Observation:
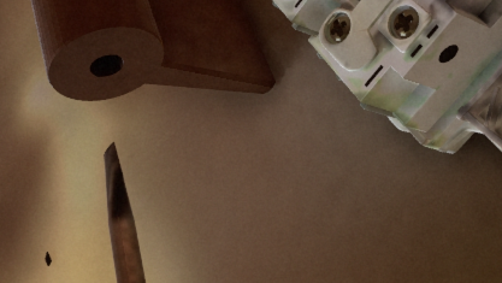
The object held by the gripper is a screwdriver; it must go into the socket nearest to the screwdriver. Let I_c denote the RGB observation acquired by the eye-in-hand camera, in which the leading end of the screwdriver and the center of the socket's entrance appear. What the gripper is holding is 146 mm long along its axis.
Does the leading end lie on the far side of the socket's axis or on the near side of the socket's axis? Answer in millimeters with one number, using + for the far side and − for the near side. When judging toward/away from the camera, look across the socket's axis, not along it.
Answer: -6.1
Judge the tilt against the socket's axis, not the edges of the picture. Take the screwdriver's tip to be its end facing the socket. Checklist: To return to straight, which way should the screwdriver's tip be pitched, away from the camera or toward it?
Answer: The tip should be pitched 15° toward the camera.
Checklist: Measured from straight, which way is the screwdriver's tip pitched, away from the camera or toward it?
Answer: The tip is pitched 15° away from the camera.
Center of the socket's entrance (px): (106, 65)
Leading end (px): (109, 148)
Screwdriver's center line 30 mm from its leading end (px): (129, 272)
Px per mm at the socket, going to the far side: 2.6
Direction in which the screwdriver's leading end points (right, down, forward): [-0.15, -0.57, 0.81]
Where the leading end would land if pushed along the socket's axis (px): (85, 54)
